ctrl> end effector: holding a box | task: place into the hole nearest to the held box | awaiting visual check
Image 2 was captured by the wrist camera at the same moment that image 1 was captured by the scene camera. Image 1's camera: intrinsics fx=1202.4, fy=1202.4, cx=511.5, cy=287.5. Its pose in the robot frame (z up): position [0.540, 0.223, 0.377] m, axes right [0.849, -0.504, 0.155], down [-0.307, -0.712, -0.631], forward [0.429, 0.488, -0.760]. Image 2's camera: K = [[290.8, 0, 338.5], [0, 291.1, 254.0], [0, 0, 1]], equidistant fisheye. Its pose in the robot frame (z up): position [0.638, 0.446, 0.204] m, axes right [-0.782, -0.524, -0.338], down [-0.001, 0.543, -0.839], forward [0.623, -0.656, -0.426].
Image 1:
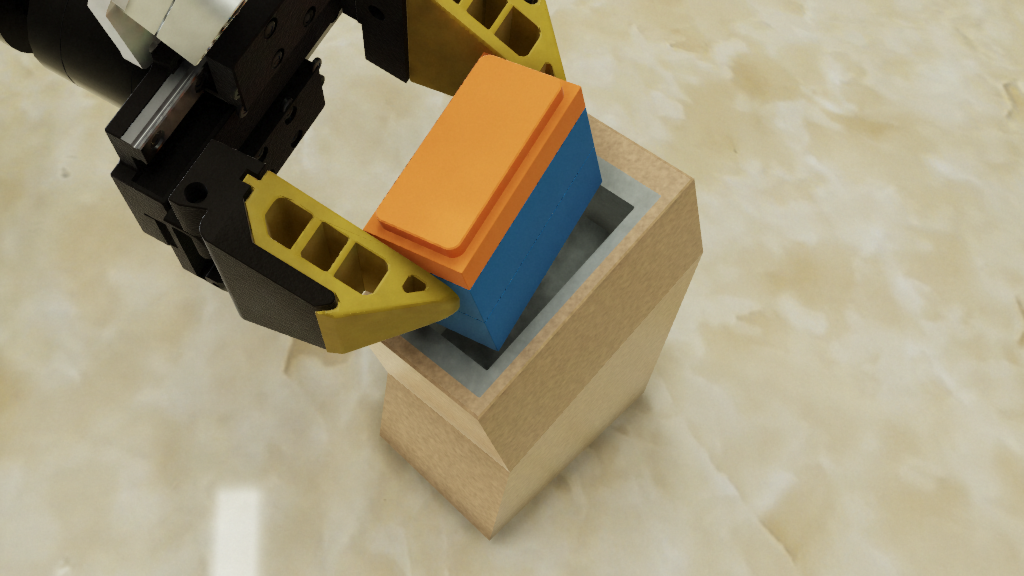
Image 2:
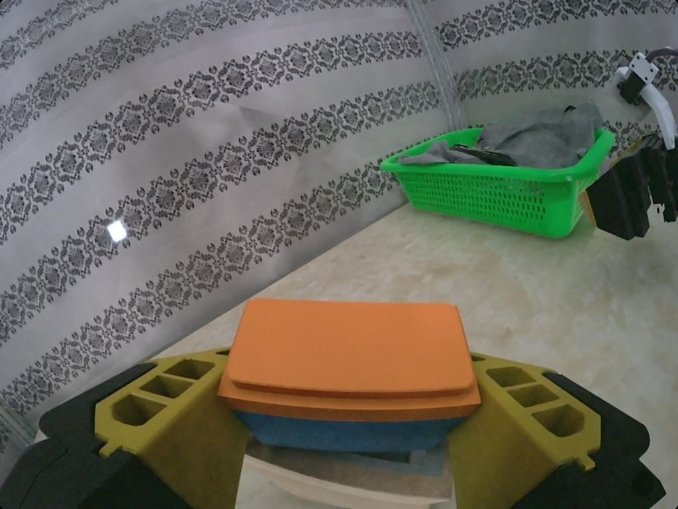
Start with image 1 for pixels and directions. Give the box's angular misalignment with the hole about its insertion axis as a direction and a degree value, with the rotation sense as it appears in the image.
anticlockwise 11.8 deg
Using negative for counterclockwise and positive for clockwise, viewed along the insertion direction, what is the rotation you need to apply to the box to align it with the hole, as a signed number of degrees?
+11.8°
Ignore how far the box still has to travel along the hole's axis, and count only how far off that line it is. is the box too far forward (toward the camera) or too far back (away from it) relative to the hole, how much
too far back, 2.4 mm
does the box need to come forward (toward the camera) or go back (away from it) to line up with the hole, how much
forward, 2.4 mm
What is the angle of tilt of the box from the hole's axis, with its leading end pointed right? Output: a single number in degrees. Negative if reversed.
-0.7
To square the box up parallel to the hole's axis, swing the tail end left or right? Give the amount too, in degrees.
Left, 0.7°
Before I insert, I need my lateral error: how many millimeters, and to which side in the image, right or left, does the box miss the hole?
2.0 mm, left
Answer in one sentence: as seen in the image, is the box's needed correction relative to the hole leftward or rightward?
Its needed correction is rightward.
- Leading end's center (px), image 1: x=507, y=245
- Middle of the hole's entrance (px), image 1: x=518, y=256
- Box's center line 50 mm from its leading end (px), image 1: x=471, y=152
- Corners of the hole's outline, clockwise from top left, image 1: x=547, y=150, x=635, y=207, x=487, y=370, x=402, y=304
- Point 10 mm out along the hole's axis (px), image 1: x=512, y=240
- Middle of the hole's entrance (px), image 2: x=348, y=409
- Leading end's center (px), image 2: x=348, y=413
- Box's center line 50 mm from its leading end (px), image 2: x=351, y=347
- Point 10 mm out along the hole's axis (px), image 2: x=348, y=401
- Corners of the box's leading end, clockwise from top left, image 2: x=274, y=373, x=424, y=377, x=431, y=449, x=261, y=443
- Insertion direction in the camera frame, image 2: [0.00, 0.77, 0.64]
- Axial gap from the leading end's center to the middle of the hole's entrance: 4.4 mm
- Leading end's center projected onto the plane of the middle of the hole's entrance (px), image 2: x=347, y=416
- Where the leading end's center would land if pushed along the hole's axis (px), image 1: x=510, y=252
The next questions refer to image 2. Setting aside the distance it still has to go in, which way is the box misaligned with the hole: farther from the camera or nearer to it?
Nearer
